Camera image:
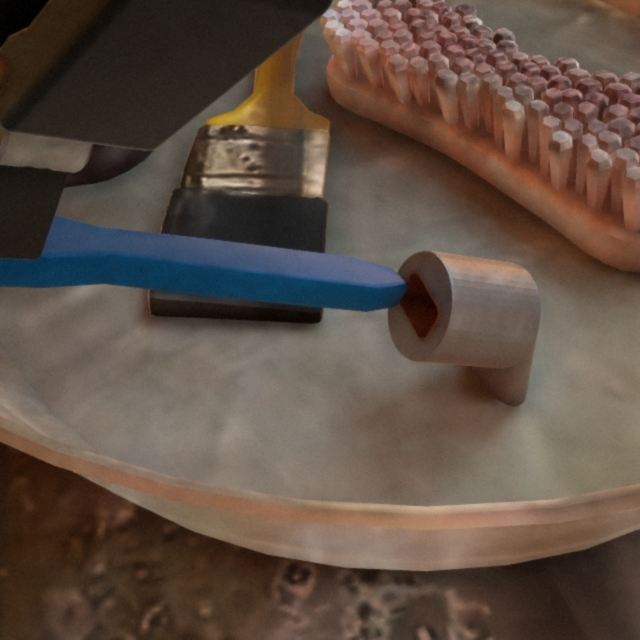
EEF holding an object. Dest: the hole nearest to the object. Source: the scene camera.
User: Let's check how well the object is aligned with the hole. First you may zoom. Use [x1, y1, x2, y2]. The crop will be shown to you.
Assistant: [160, 110, 490, 440]
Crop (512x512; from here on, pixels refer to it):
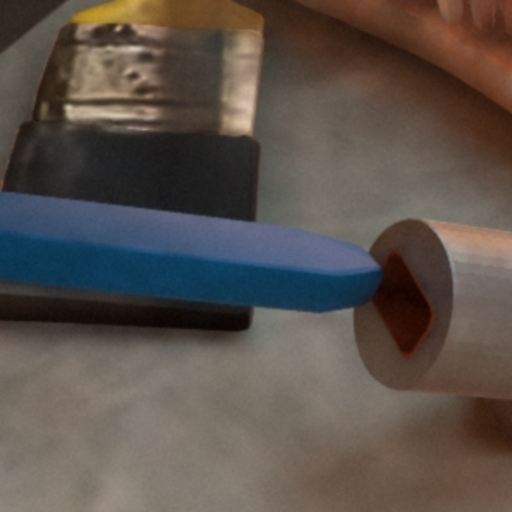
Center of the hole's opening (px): [400, 303]
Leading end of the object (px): [365, 276]
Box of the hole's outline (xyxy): [368, 247, 435, 360]
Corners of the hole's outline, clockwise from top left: [395, 247], [435, 315], [406, 360], [368, 292]
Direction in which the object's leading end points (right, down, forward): [0.79, 0.07, 0.60]
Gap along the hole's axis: 2.1 mm
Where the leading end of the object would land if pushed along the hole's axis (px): [374, 277]
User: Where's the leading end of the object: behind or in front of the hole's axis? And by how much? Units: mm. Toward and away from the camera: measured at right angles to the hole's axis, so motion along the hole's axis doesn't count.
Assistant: Behind, 8.9 mm
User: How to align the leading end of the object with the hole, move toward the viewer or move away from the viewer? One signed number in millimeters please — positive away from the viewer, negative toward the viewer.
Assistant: -8.9
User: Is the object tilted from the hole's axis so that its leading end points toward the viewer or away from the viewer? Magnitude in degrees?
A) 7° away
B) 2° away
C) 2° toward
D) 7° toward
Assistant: A
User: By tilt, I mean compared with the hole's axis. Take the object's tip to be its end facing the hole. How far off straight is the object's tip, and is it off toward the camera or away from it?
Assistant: 7°, away from the camera
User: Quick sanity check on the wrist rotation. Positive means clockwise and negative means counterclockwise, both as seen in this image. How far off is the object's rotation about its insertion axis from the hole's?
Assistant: -7°
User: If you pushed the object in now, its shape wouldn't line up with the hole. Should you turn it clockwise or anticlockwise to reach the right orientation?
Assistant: Turn it clockwise.
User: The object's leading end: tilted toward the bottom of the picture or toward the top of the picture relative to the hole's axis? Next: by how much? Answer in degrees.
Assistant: Up, 1°
